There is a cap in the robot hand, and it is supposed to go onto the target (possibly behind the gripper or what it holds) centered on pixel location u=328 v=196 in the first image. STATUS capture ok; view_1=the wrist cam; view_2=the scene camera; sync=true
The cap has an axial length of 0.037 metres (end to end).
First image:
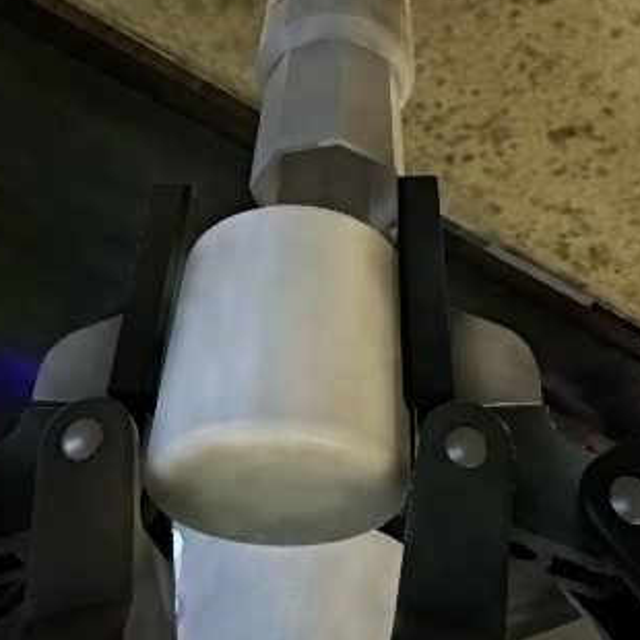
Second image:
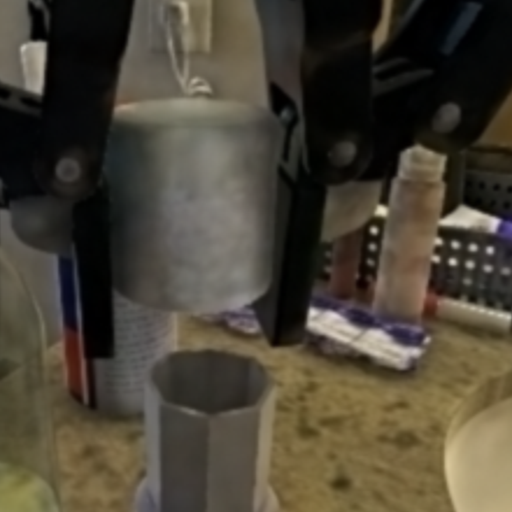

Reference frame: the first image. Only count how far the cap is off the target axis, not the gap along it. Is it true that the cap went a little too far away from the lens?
No

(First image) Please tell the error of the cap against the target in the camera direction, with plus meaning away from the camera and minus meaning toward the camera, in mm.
-5 mm

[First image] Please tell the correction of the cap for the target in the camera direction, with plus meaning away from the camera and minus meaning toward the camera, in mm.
+5 mm

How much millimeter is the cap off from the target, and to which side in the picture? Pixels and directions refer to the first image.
5 mm to the left

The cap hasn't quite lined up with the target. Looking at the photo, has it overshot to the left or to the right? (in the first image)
It has overshot to the left.
